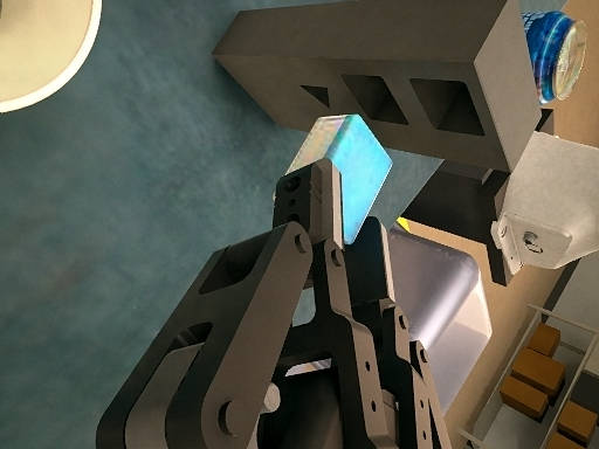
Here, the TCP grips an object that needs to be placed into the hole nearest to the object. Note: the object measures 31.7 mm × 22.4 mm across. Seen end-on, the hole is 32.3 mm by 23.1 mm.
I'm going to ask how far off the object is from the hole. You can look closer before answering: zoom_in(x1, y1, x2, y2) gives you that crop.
zoom_in(320, 30, 470, 180)
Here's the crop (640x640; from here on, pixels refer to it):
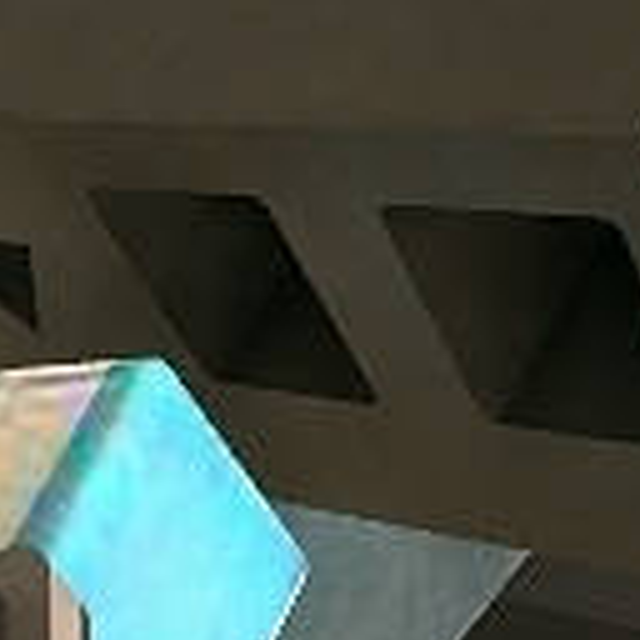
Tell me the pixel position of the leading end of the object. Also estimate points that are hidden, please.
[156, 464]
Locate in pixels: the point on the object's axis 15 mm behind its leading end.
[90, 585]
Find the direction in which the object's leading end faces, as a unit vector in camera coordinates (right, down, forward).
[0.46, -0.84, 0.28]
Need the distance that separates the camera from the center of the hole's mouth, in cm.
20.0 cm
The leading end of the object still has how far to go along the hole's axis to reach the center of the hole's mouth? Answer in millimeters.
21.4 mm
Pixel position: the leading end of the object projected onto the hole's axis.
[133, 469]
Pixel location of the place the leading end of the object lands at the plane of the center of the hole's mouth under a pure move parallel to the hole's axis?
[257, 289]
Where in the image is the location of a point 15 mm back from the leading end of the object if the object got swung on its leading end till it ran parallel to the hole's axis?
[82, 590]
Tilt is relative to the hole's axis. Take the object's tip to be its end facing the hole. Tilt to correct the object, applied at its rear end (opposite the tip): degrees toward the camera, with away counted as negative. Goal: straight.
-8.1°
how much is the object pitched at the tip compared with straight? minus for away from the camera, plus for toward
-8.1°
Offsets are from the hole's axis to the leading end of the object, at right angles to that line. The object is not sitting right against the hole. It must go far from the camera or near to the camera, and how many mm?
Far from the camera, by 4.2 mm.
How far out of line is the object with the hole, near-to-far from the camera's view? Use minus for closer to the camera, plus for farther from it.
-4.2 mm
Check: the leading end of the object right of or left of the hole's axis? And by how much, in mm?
right, 1.7 mm
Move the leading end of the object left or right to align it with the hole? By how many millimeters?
left, 1.7 mm
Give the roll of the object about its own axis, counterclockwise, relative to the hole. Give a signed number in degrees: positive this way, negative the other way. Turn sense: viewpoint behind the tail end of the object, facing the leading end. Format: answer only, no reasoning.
6.8
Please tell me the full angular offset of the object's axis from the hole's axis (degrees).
8.3°
